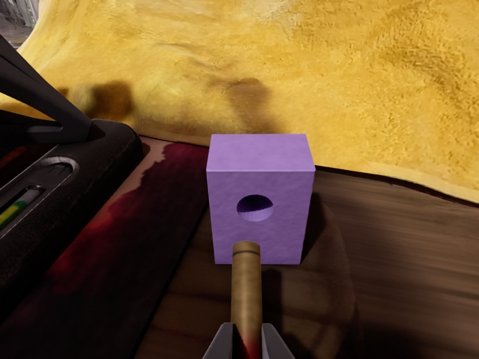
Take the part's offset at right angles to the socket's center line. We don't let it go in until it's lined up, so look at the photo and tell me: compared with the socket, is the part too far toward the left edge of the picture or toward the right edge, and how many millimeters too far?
Toward the left edge, 4 mm
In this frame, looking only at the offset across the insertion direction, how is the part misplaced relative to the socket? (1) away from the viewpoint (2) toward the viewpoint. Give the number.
2
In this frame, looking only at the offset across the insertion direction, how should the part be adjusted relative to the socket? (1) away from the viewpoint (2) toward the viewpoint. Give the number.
1
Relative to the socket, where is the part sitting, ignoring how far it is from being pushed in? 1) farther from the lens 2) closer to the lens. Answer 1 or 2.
2
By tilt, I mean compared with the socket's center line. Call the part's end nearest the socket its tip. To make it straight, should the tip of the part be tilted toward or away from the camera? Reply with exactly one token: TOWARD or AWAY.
AWAY
